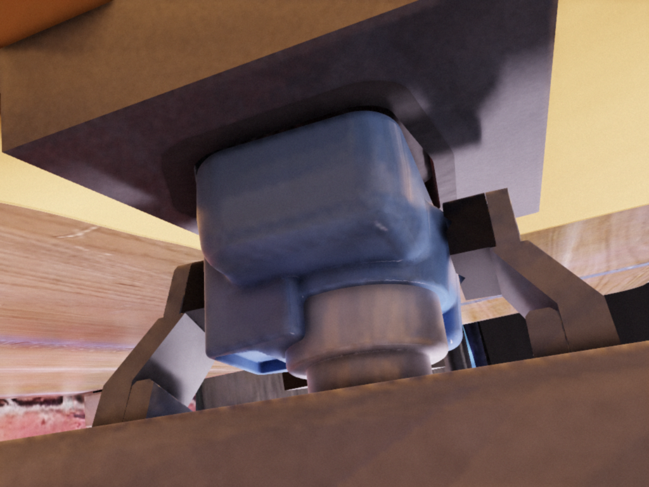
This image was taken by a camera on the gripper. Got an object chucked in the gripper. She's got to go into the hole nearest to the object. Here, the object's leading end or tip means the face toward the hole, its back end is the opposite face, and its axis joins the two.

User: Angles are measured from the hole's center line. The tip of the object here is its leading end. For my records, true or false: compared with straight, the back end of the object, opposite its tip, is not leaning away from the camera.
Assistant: True
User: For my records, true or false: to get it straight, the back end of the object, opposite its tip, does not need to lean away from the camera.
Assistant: False
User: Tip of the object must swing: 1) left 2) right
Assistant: 1
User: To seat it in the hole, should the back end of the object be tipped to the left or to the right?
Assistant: right
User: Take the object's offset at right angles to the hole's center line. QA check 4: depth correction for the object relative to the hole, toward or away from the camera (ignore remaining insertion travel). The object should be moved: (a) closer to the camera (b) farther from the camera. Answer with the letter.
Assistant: b
